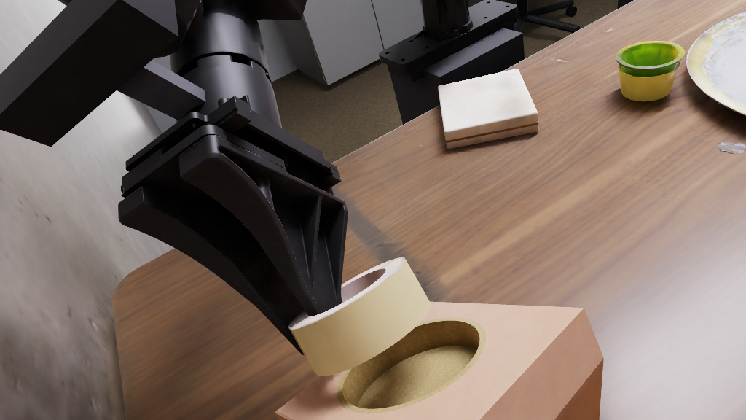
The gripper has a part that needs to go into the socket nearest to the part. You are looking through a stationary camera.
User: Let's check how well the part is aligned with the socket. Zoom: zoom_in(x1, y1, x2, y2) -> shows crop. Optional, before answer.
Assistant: zoom_in(230, 120, 530, 420)
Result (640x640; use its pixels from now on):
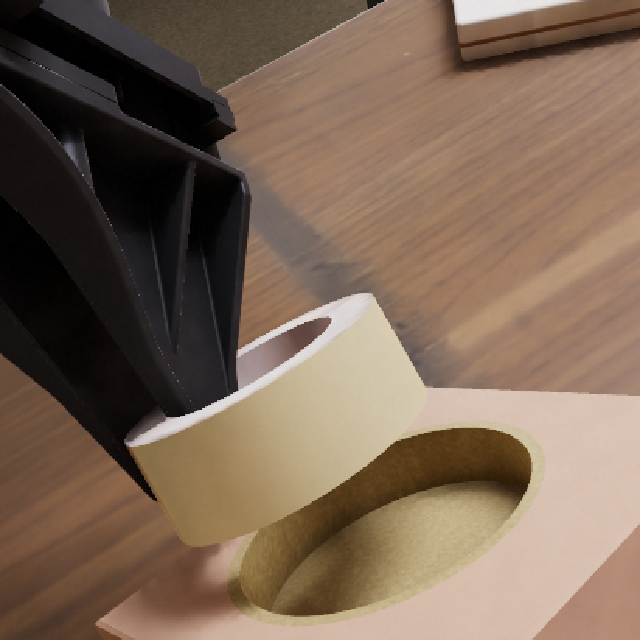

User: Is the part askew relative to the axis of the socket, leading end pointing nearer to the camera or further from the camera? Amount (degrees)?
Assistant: Nearer, 6 degrees

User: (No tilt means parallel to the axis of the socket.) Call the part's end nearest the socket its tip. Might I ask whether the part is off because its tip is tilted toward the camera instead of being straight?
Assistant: Yes

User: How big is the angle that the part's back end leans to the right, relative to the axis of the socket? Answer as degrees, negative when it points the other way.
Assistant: -5

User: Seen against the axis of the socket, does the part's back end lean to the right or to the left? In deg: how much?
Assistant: Left, 5 degrees

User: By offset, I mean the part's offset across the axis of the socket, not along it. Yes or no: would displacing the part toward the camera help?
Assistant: Yes
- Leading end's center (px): (303, 458)
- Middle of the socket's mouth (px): (382, 511)
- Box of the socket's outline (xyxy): [239, 427, 532, 615]
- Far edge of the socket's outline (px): (354, 458)
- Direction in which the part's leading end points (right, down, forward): [0.49, 0.87, 0.04]
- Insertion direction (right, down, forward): [0.40, 0.91, 0.13]
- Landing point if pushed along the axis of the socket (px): (326, 509)
